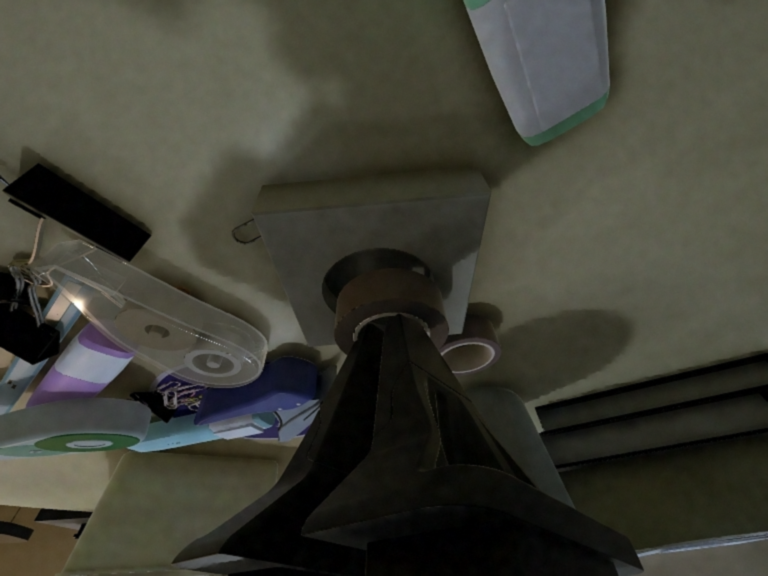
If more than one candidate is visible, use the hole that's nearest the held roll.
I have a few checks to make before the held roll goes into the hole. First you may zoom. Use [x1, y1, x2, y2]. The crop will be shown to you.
[250, 170, 510, 430]
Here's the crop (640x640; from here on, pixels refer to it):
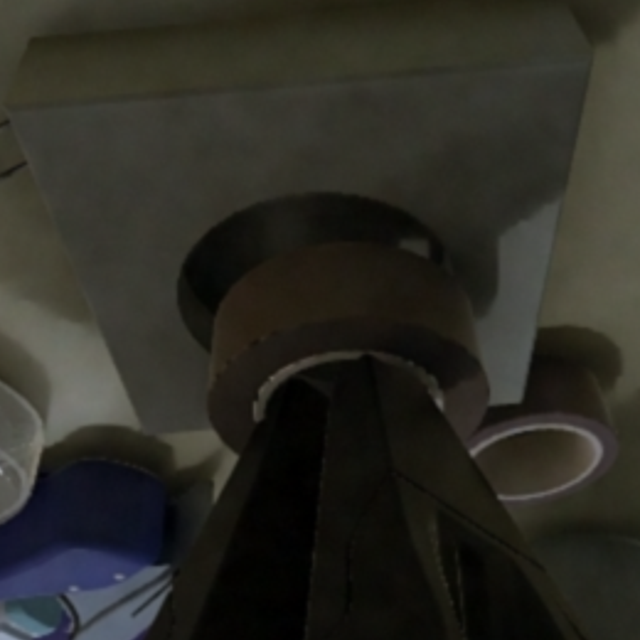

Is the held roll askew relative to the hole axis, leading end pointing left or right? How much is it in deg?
1 deg right

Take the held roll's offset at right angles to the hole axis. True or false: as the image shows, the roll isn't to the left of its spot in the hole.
True

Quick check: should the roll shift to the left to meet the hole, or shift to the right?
It should shift to the left.

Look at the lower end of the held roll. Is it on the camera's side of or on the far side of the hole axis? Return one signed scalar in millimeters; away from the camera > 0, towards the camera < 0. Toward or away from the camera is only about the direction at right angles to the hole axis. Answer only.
+7

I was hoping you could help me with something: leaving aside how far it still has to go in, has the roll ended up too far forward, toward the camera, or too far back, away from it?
back

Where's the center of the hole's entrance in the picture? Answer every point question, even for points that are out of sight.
[316, 300]

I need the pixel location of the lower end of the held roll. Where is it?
[343, 334]

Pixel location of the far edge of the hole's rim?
[325, 382]

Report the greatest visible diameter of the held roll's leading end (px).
259

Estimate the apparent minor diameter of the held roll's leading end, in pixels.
169

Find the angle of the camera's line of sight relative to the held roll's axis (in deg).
50

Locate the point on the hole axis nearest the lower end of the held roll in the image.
[317, 306]

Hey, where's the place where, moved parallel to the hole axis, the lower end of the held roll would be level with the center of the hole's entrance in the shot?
[343, 328]
